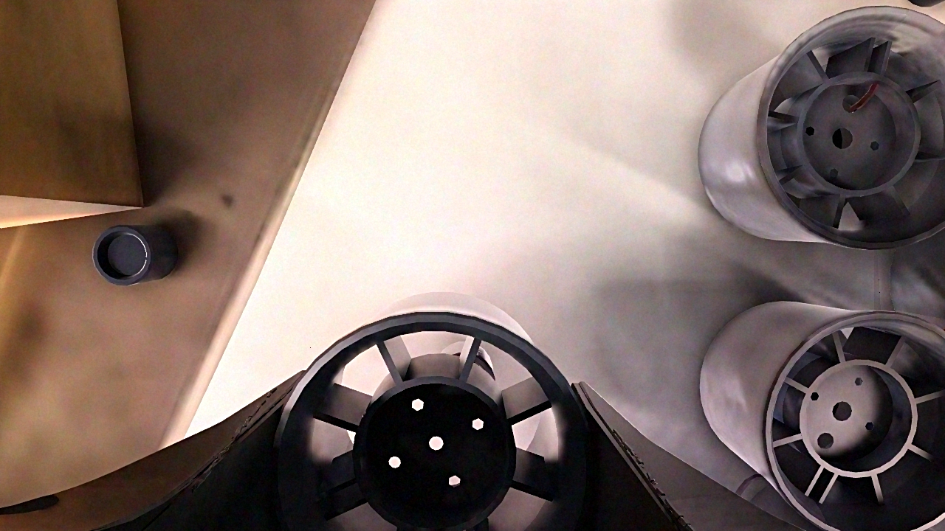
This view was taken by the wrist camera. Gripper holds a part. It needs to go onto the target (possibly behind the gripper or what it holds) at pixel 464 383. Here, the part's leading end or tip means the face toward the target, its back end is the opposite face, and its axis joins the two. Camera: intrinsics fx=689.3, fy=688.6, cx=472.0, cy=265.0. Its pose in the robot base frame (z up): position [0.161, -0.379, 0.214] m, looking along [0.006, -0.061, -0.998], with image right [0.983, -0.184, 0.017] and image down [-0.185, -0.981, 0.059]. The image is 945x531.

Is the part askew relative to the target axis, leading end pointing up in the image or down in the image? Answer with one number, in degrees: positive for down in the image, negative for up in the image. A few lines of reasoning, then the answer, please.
Leading end at (441, 397)
50 mm back along its center line: (432, 474)
If it were straight, that would be at (434, 469)
The difference has a component of 5.0 px down in the image
At about 5.66 px/mm, that's 5.0 / 5.66 = 0.9 mm
Its back end leans asin(0.9 / 50) = 1° that way, so its leading end points up in the image
Final answer: -1
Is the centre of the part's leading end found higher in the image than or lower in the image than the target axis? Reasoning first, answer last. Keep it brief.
Leading end at (441, 397), target at (464, 383)
Gap along the axis ≈ 25.6 mm
Pushed straight on, it lands at (444, 374)
Its miss has a component of 9.3 px up in the image
Scale that way ≈ 3.5 px/mm
Offset = 9.3 / 3.5 = 2.7 mm
Final answer: Higher
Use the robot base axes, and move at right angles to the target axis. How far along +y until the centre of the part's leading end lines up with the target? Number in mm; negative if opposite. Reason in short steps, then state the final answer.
Move right ≈ 5.6 mm, along [0.98, -0.18, 0.00]
Move down in the image ≈ 2.6 mm, along [-0.18, -0.98, 0.00]
y: 5.6 × -0.18 + 2.6 × -0.98 = -3.6 mm
Final answer: -3.6
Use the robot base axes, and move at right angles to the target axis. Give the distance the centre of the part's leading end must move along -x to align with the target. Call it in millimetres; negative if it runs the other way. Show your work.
Move right ≈ 5.6 mm, along [0.98, -0.18, 0.00]
Move down in the image ≈ 2.6 mm, along [-0.18, -0.98, 0.00]
x: 5.6 × 0.98 + 2.6 × -0.18 = 5.0 mm
Final answer: -5.0
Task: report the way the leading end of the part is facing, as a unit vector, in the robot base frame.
[0.01, 0.02, -1.00]
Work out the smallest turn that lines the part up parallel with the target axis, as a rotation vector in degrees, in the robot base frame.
[-1, 0, 0]
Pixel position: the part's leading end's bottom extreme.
(442, 500)
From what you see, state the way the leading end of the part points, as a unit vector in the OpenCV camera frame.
[-0.01, -0.08, 1.00]
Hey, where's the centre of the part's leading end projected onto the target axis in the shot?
(464, 407)
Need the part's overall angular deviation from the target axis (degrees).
1
